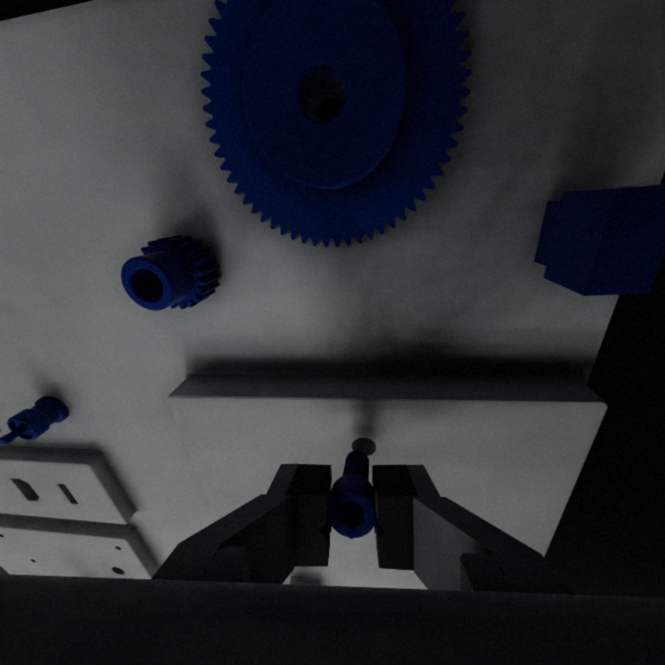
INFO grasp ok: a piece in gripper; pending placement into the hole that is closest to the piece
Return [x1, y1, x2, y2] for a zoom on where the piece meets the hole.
[310, 400, 480, 570]
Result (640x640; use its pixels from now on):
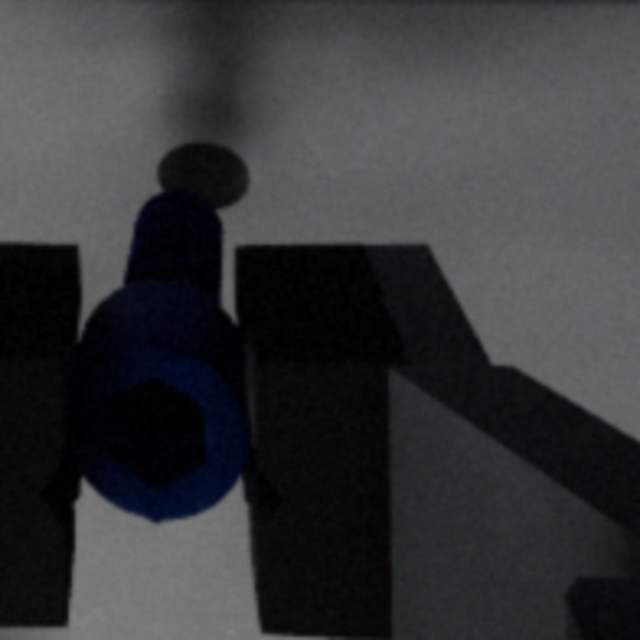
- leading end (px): (179, 229)
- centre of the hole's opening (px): (203, 177)
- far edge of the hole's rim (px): (202, 210)
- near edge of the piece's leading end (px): (181, 186)
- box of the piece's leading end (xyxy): [135, 185, 223, 273]
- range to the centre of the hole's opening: 11.3 cm
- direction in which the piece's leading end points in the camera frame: [0.15, -0.03, 0.99]
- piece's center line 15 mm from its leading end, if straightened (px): (171, 384)
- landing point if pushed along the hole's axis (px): (181, 174)
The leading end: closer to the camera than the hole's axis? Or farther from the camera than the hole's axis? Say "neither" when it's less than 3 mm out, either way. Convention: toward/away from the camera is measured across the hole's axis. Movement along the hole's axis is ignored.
neither
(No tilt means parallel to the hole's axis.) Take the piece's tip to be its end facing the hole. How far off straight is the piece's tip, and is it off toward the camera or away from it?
23°, away from the camera
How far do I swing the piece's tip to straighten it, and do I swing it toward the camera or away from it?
23°, toward the camera
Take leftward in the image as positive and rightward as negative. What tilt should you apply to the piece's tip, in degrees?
2°
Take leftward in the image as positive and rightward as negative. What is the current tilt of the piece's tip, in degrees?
-2°
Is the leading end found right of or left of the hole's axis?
left
